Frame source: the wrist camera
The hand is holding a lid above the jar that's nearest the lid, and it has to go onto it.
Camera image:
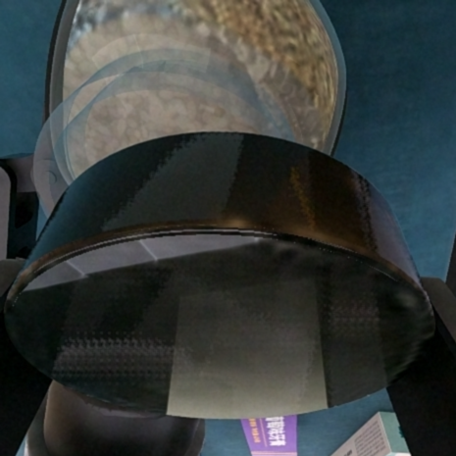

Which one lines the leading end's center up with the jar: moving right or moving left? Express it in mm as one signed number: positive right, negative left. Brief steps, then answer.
Leading end at (229, 280), jar at (175, 214)
Gap along the axis ≈ 17.6 mm
Pushed straight on, it lands at (232, 225)
Its miss has a component of 58.6 px right
Scale that way ≈ 4.32 px/mm
Offset = 58.6 / 4.32 = 13.6 mm
Final answer: -13.6
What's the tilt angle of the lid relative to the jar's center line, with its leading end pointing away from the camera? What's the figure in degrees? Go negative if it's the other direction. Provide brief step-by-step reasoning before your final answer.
If it were straight, the lid would be seen about 48° from end-on
It's seen about 54° from end-on
Its rear end leans 54 - 48 = 6° away from the camera, so its leading end points towards the camera
Final answer: -6
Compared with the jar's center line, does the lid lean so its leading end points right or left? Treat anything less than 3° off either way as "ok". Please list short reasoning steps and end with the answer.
Leading end at (229, 280)
10 mm back along its center line: (227, 325)
If it were straight, that would be at (227, 322)
The difference has a component of 1.4 px right
At about 5.57 px/mm, that's 1.4 / 5.57 = 0.3 mm
Its rear end leans asin(0.3 / 10) = 2° that way, so its leading end points left
Final answer: ok
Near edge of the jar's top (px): (187, 74)
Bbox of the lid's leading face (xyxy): [50, 128, 400, 351]
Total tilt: 6°
